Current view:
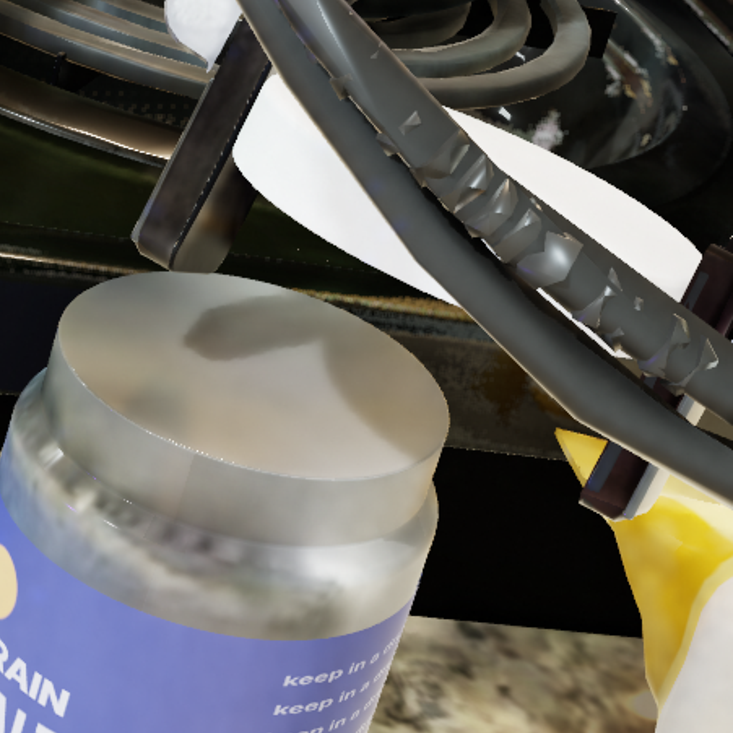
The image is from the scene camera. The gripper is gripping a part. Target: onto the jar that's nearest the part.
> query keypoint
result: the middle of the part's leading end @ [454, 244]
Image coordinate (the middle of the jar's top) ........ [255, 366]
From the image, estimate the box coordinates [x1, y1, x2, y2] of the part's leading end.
[232, 139, 677, 359]

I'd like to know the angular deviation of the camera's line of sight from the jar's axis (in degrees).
64°

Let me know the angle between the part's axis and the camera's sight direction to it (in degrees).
78°

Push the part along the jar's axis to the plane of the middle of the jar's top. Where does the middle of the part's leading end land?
[392, 439]

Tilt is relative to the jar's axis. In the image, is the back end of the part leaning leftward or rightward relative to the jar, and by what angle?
Rightward, 7°

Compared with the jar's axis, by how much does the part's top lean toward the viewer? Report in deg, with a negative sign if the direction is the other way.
-10

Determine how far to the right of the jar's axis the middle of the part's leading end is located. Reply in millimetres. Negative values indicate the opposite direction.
21.5

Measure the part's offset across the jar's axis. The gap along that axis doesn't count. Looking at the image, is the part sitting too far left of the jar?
No

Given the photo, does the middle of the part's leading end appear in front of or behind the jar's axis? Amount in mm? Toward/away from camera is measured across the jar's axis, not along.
In front, 9.2 mm

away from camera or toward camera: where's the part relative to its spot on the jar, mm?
toward camera, 9.2 mm
